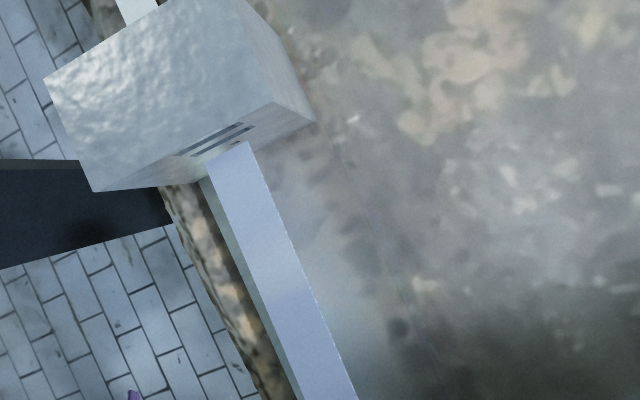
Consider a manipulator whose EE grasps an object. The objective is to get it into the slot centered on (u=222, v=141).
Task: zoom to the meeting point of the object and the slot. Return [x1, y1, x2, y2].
[70, 50, 360, 340]
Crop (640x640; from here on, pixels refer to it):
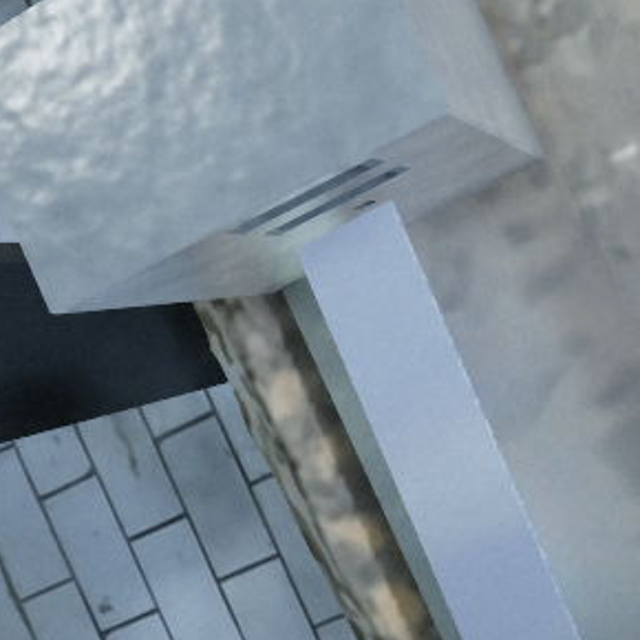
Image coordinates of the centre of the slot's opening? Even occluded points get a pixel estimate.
(336, 201)
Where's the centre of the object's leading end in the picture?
(342, 225)
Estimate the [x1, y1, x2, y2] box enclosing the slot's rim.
[273, 171, 399, 230]
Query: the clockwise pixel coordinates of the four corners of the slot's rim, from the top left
(273, 229), (388, 171), (399, 173), (287, 230)
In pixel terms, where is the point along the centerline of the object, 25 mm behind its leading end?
(402, 363)
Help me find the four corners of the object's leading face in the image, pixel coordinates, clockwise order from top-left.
(295, 249), (389, 200), (392, 200), (298, 249)
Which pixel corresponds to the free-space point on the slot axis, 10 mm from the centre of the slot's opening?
(359, 254)
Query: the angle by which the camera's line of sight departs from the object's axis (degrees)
78
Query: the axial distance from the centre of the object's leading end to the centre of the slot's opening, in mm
6
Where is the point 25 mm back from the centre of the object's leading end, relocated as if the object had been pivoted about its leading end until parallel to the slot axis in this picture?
(403, 363)
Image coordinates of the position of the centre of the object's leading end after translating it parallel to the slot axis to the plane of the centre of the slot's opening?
(329, 194)
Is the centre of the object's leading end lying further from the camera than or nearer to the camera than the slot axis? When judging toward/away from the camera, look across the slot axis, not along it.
Nearer
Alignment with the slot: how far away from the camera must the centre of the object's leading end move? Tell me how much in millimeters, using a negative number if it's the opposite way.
7
